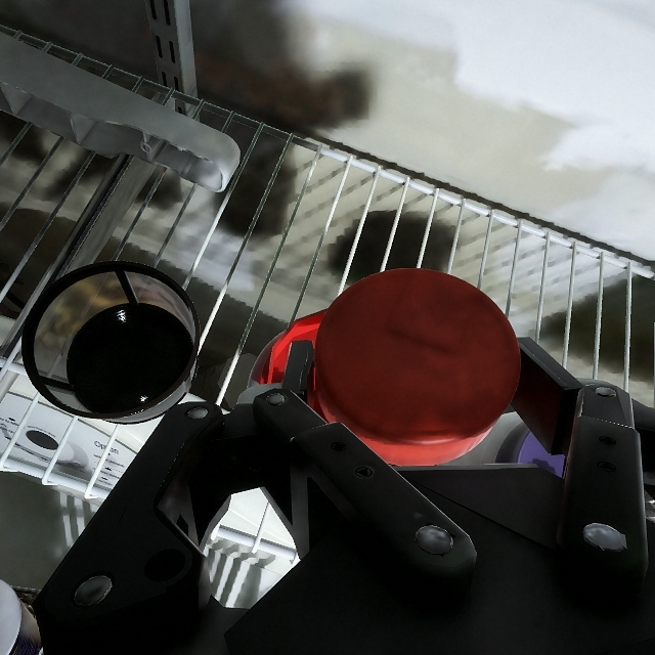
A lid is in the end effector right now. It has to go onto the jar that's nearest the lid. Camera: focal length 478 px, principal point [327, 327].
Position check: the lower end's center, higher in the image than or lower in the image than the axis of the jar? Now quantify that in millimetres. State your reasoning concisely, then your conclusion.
Lower end at [407, 376], jar at [340, 374]
Gap along the axis ≈ 27.0 mm
Pushed straight on, it lands at [384, 393]
Its miss has a component of 16.6 px down in the image
Scale that way ≈ 2.45 px/mm
Offset = 16.6 / 2.45 = 6.8 mm
So: 6.8 mm lower
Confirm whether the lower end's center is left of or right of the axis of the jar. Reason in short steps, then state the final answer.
Lower end at [407, 376], jar at [340, 374]
Gap along the axis ≈ 27.0 mm
Pushed straight on, it lands at [384, 393]
Its miss has a component of 43.6 px right
Scale that way ≈ 2.43 px/mm
Offset = 43.6 / 2.43 = 17.9 mm
So: right
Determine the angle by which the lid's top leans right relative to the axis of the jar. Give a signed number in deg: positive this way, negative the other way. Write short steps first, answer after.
Lower end at [407, 376]
20 mm back along its center line: [415, 348]
If it were straight, that would be at [429, 360]
The difference has a component of 12.5 px left
At about 3.06 px/mm, that's 12.5 / 3.06 = 4.1 mm
Its top leans asin(4.1 / 20) = 12° that way, so its lower end points right
So: -12
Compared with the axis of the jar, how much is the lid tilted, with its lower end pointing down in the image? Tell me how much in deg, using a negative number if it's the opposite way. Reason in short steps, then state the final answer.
Lower end at [407, 376]
20 mm back along its center line: [415, 348]
If it were straight, that would be at [429, 360]
The difference has a component of 11.7 px up in the image
At about 3.09 px/mm, that's 11.7 / 3.09 = 3.8 mm
Its top leans asin(3.8 / 20) = 11° that way, so its lower end points down in the image
So: 11
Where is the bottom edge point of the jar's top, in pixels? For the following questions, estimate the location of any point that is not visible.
[341, 449]
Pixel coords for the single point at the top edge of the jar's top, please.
[340, 307]
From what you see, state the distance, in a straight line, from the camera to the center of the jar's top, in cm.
19.1 cm
